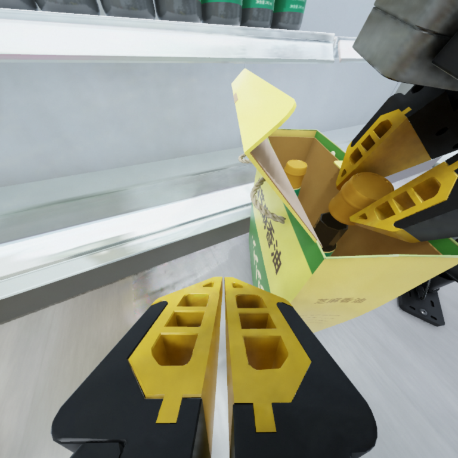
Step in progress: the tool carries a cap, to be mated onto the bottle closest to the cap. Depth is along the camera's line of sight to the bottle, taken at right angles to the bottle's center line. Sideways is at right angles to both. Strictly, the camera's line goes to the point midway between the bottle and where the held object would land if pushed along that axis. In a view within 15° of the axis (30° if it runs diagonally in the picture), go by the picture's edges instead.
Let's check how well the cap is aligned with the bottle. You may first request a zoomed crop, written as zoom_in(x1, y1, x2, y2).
zoom_in(300, 150, 400, 250)
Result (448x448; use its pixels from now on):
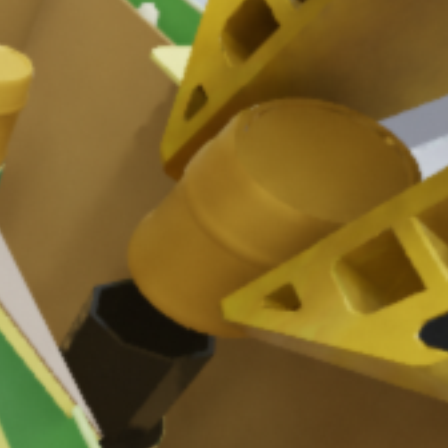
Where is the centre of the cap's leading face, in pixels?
(209, 270)
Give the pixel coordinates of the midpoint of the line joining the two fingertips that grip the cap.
(201, 244)
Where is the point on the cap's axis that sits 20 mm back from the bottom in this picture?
(272, 209)
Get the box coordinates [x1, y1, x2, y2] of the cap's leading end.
[126, 209, 294, 338]
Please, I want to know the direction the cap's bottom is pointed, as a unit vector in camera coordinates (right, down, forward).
[0.04, 0.48, 0.88]
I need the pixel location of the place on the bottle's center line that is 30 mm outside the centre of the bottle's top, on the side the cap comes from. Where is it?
(226, 211)
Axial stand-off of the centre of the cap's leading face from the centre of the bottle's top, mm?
14.7 mm
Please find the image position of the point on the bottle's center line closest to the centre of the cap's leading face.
(186, 269)
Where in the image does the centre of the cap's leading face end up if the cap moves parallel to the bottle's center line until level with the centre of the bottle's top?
(174, 319)
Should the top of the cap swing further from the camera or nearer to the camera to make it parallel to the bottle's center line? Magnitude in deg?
12 degrees further
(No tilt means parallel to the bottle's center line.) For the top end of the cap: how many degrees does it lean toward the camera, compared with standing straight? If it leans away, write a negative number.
+12°
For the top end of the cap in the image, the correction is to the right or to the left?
left
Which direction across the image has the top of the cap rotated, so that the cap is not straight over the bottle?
Right
